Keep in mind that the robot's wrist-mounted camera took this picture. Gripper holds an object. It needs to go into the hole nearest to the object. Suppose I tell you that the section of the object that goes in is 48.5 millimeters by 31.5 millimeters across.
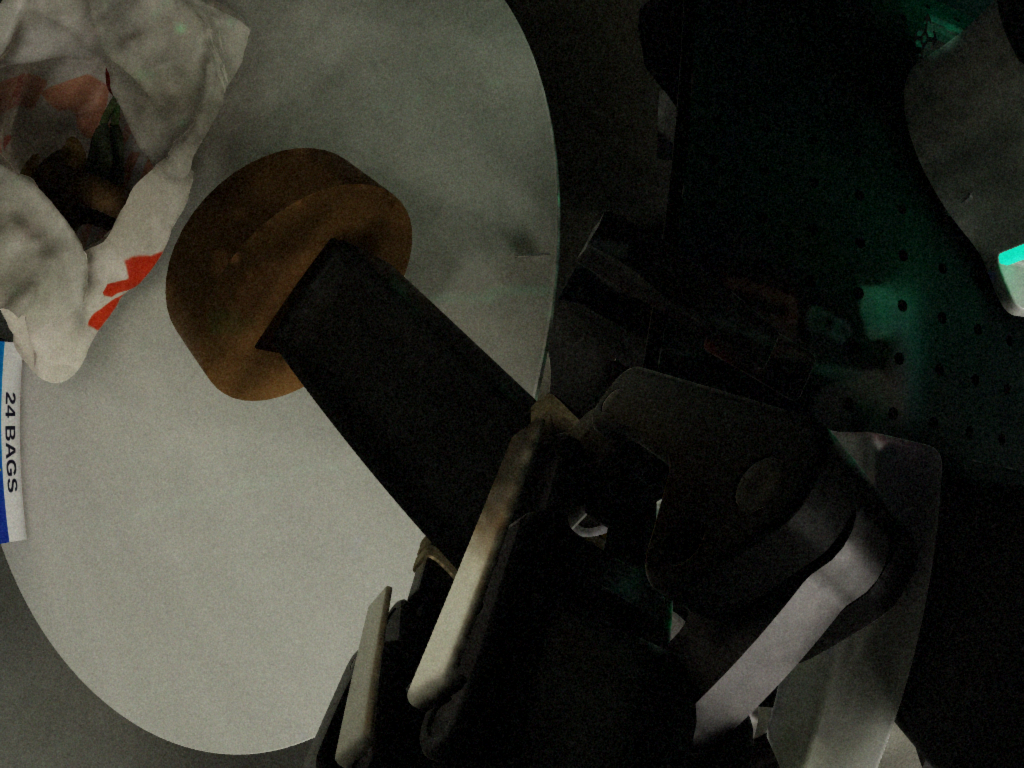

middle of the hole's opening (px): (316, 302)
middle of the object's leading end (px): (327, 297)
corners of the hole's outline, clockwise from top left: (332, 236), (376, 263), (305, 358), (253, 348)
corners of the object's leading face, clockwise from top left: (335, 238), (383, 262), (323, 347), (270, 335)
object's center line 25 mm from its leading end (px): (362, 335)
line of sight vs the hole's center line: 55°
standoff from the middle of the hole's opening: 2.1 mm
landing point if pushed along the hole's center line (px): (324, 294)
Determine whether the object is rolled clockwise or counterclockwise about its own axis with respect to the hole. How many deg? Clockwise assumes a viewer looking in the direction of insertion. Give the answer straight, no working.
4° counterclockwise
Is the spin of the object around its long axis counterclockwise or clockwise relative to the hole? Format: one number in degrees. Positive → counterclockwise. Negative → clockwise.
4
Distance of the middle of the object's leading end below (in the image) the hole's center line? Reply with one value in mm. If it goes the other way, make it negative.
-4.8
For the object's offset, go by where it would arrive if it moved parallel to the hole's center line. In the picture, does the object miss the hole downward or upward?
It misses upward in the picture.
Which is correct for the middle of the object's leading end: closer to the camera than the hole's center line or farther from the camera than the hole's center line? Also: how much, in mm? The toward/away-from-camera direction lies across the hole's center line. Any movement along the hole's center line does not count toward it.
0.0 mm
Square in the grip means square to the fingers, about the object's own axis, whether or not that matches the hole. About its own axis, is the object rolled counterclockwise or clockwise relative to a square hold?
clockwise
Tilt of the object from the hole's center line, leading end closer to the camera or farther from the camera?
farther
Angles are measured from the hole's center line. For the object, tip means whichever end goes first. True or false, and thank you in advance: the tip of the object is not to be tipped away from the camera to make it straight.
True
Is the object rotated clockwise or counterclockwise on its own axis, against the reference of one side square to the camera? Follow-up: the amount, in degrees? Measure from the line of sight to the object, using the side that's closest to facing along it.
20° counterclockwise
